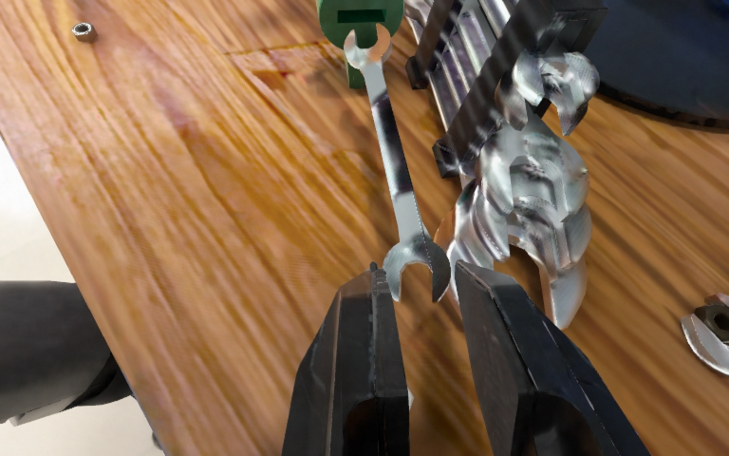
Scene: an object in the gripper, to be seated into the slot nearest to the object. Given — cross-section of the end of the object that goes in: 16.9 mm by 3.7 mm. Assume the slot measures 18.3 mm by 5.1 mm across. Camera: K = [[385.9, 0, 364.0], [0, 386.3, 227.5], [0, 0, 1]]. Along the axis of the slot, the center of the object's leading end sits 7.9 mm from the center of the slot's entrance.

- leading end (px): [364, 30]
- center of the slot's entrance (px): [361, 16]
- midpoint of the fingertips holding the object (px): [415, 271]
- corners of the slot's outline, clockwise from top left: [337, 10], [386, 8], [385, 21], [337, 23]
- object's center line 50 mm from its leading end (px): [391, 147]
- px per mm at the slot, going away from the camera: 2.5
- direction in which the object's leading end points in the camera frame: [-0.17, -0.92, 0.35]
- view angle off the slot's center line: 36°
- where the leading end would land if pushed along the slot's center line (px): [361, 16]
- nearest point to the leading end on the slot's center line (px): [365, 30]
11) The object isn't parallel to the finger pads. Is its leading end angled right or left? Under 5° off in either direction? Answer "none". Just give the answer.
left
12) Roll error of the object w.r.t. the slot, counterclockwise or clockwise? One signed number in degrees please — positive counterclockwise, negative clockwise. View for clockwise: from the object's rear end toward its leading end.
18
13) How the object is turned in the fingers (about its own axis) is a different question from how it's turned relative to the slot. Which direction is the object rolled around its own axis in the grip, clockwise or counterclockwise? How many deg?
counterclockwise, 11°
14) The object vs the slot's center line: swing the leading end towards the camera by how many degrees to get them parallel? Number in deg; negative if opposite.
-6
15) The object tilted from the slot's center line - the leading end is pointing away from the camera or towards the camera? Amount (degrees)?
towards, 6°
